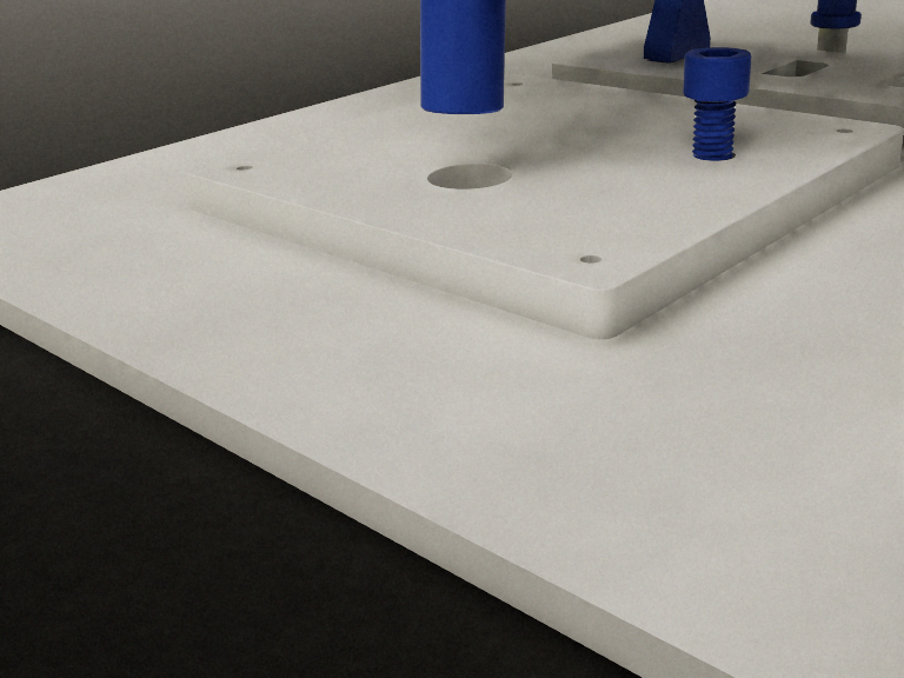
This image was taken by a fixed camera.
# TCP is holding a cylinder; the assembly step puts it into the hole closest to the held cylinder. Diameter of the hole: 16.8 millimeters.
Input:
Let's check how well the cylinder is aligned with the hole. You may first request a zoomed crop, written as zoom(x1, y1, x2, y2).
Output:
zoom(330, 0, 590, 260)
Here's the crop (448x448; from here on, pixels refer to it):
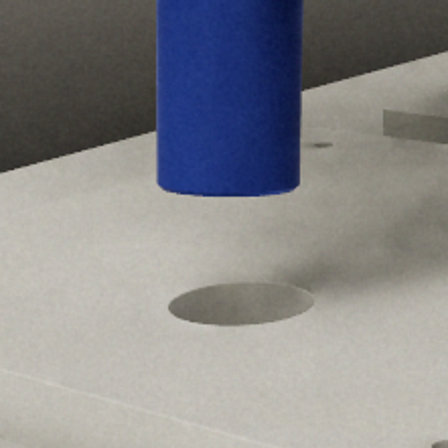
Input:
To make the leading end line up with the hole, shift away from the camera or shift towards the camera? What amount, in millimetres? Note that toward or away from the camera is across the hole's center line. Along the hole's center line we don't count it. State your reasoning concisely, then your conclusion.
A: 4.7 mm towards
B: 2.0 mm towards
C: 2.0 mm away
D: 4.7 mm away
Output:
Leading end at (228, 188), hole at (241, 302)
Gap along the axis ≈ 13.8 mm
Pushed straight in, it lands at (234, 307)
Its miss has a component of 5.2 px towards the camera
Scale that way ≈ 2.59 px/mm
Offset = 5.2 / 2.59 = 2.0 mm
Answer: C
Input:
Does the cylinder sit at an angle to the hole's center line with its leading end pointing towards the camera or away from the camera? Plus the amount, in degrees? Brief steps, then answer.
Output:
If it were straight, the cylinder would be seen about 76° from end-on
It's seen about 83° from end-on
Its upper end leans 83 - 76 = 7° away from the camera, so its leading end points towards the camera
Answer: Towards, 7°
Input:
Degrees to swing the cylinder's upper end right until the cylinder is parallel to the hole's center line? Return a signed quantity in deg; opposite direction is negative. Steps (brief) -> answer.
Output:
Leading end at (228, 188)
10 mm back along its center line: (229, 95)
If it were straight, that would be at (223, 96)
The difference has a component of 5.4 px right
At about 9.2 px/mm, that's 5.4 / 9.2 = 0.6 mm
Its upper end leans asin(0.6 / 10) = 3° that way, so its leading end points left
Answer: -3
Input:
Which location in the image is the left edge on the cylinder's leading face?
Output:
(156, 187)
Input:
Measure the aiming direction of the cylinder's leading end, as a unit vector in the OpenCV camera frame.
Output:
[-0.01, 0.94, 0.34]
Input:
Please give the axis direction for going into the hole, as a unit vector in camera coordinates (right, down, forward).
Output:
[0.05, 0.90, 0.43]
